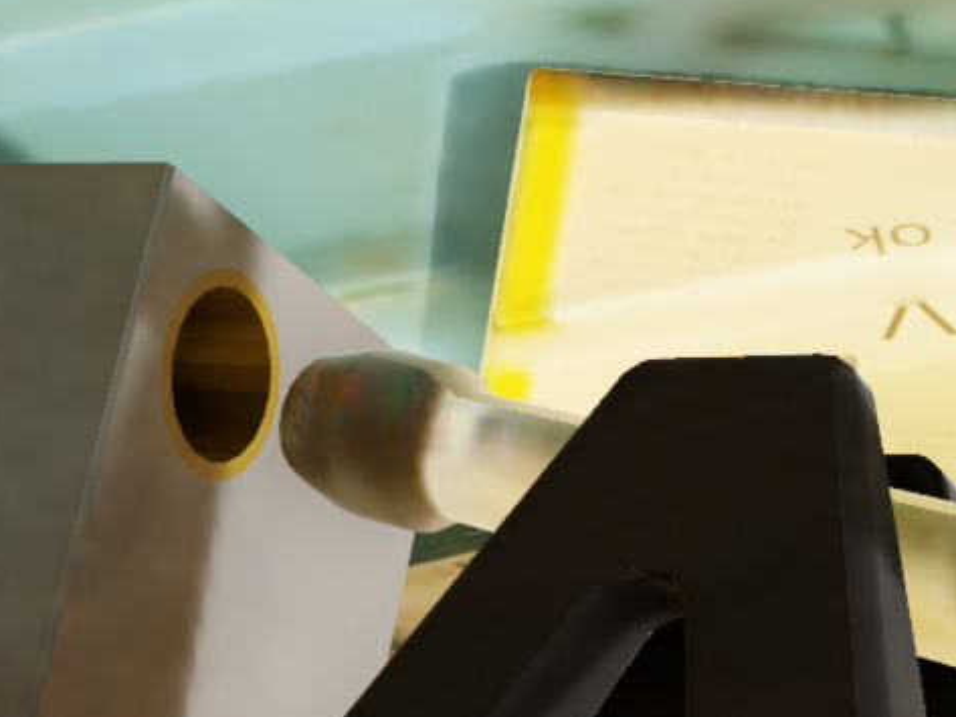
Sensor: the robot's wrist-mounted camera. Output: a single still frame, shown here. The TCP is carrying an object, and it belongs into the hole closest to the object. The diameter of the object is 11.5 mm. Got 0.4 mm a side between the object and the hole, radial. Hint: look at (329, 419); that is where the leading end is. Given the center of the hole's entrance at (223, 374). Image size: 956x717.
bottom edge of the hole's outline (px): (219, 463)
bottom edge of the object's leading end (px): (319, 490)
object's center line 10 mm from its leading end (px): (432, 447)
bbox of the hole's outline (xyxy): [171, 286, 271, 462]
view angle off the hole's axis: 56 deg
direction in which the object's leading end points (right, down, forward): [-0.72, -0.21, 0.66]
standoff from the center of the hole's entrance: 8.9 mm
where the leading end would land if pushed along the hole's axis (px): (219, 413)
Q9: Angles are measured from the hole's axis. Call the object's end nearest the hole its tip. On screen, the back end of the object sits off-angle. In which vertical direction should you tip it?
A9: Up
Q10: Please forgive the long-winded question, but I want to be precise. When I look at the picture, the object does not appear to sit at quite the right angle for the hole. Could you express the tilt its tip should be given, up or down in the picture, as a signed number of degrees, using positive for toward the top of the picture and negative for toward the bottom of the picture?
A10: -8°
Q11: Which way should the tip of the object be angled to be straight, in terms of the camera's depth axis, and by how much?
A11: Toward the camera, 16°
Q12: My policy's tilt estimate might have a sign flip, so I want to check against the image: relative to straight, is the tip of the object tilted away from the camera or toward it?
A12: The tip is tilted away from the camera.
